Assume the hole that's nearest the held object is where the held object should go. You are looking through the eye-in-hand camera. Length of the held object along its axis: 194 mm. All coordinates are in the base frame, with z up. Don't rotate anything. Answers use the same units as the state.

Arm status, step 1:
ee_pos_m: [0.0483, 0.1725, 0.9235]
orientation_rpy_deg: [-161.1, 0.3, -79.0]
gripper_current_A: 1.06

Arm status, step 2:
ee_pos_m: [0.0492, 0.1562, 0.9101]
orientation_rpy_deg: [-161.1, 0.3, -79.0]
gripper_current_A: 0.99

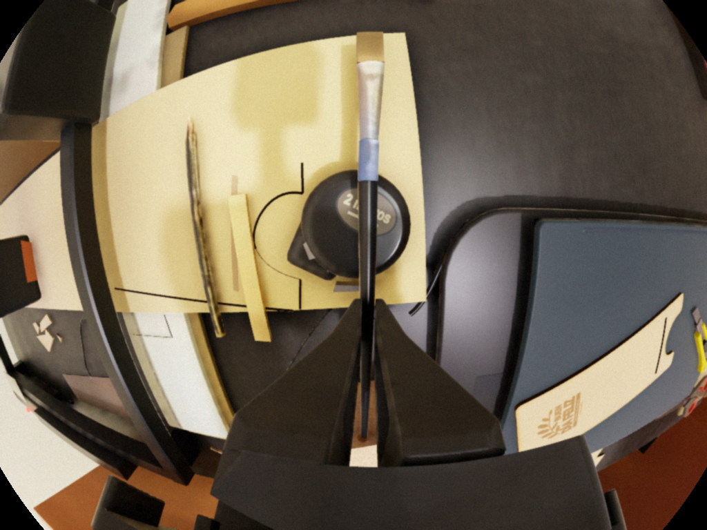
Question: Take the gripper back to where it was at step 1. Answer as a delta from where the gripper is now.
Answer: [-0.0009, 0.0163, 0.0134]

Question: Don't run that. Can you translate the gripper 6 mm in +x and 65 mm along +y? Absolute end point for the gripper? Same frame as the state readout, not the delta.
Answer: [0.0552, 0.2212, 0.9101]
